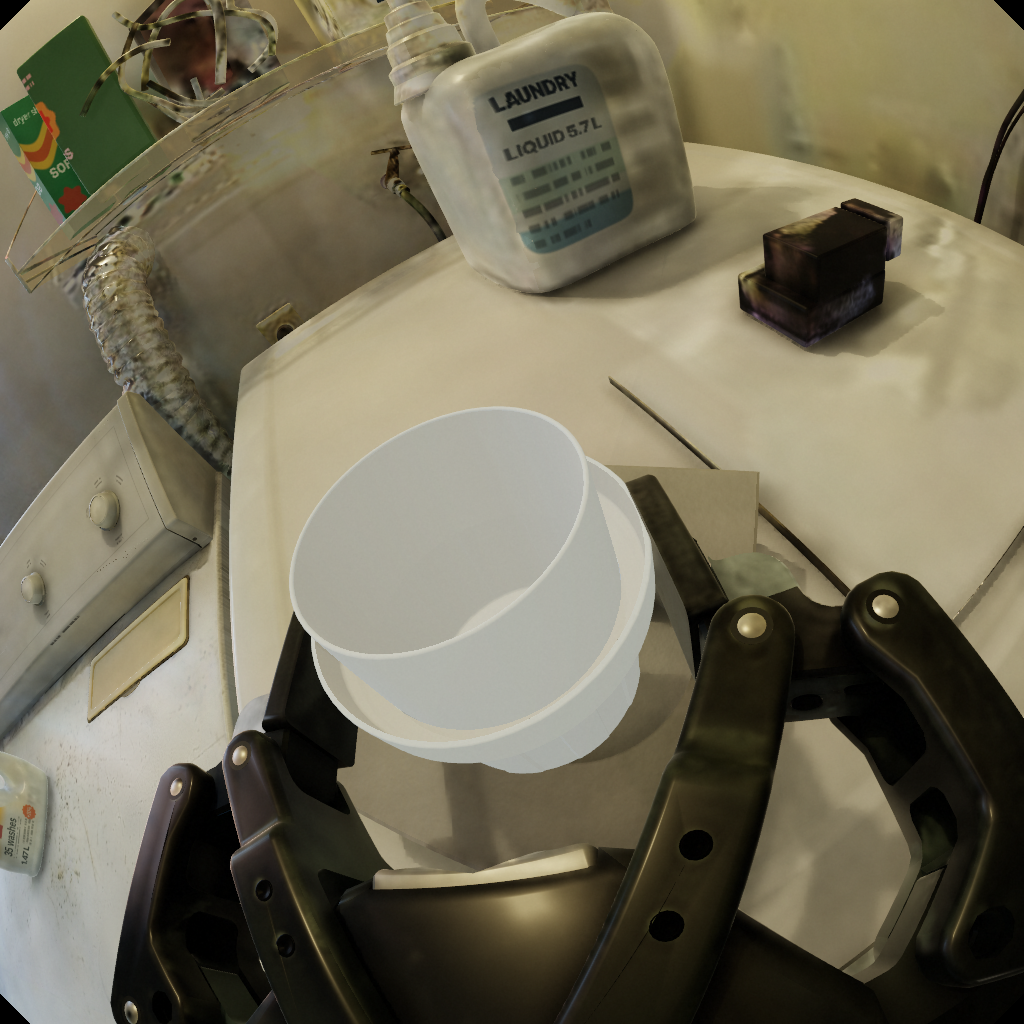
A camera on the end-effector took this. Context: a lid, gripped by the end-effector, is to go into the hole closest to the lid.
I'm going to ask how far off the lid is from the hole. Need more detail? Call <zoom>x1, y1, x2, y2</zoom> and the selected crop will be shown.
<zoom>390, 410, 860, 880</zoom>
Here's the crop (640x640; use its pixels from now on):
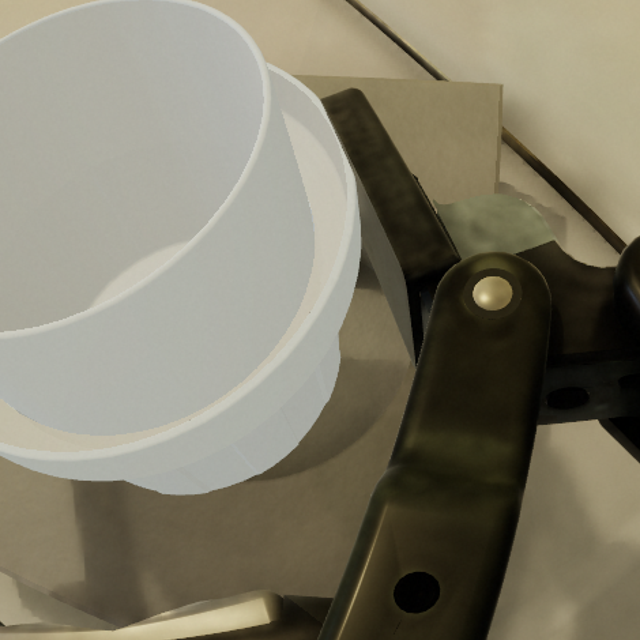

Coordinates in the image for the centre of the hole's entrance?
(252, 319)

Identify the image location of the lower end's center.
(194, 355)

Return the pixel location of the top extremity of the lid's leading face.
(196, 238)

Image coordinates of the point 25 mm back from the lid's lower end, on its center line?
(151, 293)

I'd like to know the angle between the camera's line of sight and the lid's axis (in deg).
31

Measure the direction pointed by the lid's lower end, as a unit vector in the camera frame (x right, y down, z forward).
[0.32, 0.67, 0.67]

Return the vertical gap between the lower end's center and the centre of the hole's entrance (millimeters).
5.5

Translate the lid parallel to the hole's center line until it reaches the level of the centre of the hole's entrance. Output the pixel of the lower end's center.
(203, 363)

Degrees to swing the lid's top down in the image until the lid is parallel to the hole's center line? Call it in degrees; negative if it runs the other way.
7

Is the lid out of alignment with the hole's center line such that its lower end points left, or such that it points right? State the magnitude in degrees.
1° left

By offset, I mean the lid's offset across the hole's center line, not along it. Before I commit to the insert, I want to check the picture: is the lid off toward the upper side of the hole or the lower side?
It's off toward the lower side in the picture.
